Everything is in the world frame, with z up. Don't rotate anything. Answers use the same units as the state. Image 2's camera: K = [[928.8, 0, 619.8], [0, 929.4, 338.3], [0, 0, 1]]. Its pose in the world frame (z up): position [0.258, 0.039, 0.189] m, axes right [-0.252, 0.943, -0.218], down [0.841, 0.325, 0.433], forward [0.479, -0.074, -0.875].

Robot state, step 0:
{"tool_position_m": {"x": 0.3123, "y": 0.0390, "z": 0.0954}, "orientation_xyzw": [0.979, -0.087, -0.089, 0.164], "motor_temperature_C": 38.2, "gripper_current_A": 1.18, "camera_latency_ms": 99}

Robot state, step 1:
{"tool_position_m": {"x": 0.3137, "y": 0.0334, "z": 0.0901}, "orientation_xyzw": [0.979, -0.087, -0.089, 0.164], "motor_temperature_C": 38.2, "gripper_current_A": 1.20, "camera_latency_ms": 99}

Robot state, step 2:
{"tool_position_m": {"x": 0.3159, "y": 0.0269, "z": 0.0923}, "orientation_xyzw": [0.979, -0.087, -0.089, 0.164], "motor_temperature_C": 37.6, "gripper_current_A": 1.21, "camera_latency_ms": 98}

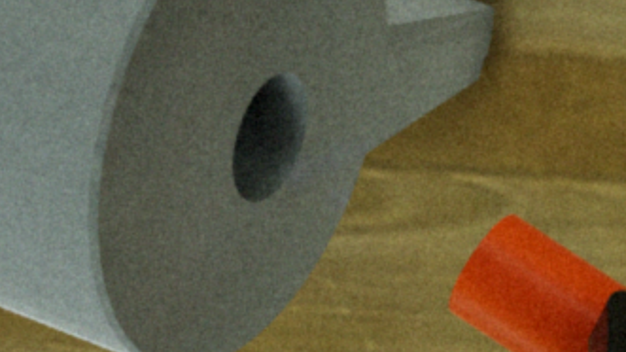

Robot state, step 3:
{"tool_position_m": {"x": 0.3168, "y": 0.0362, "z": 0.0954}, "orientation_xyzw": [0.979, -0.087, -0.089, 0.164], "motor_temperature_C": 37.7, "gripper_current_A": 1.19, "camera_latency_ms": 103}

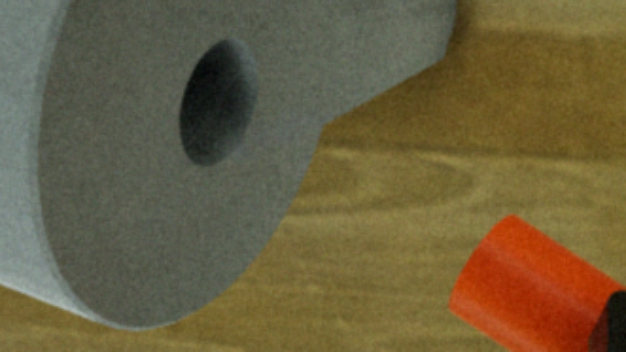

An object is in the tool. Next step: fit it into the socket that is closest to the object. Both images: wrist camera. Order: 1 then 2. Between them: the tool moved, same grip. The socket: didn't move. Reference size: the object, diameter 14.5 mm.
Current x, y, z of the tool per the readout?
{"x": 0.3168, "y": 0.0362, "z": 0.0954}
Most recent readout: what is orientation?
[0.979, -0.087, -0.089, 0.164]
